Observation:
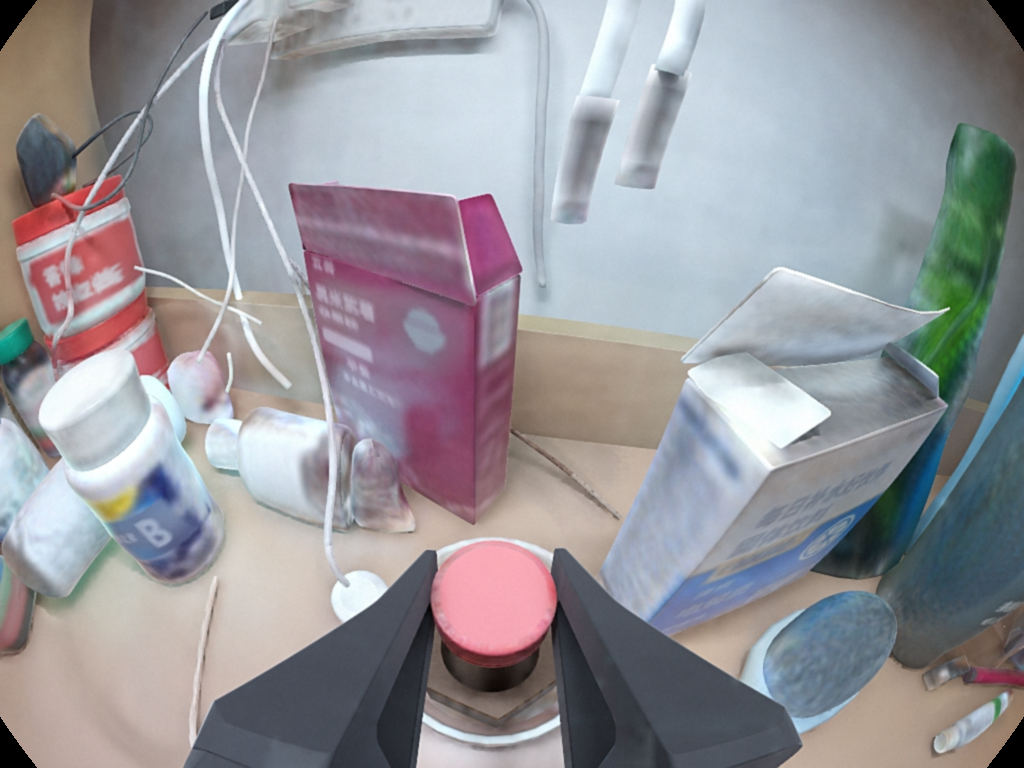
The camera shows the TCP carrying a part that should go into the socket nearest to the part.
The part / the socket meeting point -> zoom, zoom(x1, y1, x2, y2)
zoom(350, 520, 590, 760)
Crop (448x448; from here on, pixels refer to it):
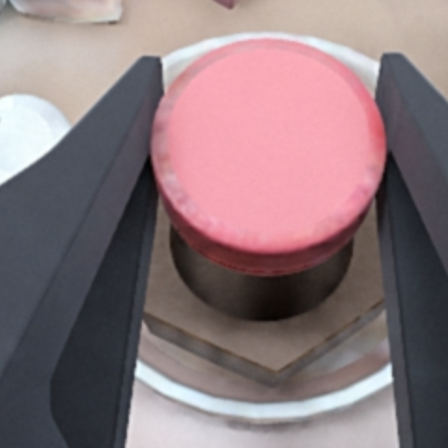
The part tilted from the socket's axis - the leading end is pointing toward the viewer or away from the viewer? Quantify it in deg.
Away, 5.7 degrees
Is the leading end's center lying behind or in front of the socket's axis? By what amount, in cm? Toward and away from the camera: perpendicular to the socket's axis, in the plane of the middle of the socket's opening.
In front, 0.2 cm
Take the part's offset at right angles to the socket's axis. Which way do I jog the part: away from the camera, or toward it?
away
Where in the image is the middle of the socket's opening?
(261, 236)
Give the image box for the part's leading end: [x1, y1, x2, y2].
[158, 79, 373, 276]
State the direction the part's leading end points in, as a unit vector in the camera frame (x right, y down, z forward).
[-0.06, 0.73, 0.68]
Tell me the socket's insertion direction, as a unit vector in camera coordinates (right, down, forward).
[-0.06, 0.80, 0.60]
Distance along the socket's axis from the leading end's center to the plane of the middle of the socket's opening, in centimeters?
3.8 cm
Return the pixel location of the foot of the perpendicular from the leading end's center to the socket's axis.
(266, 164)
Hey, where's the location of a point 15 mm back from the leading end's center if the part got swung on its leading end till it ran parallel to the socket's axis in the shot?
(269, 134)
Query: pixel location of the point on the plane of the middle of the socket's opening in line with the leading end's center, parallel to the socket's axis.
(261, 244)
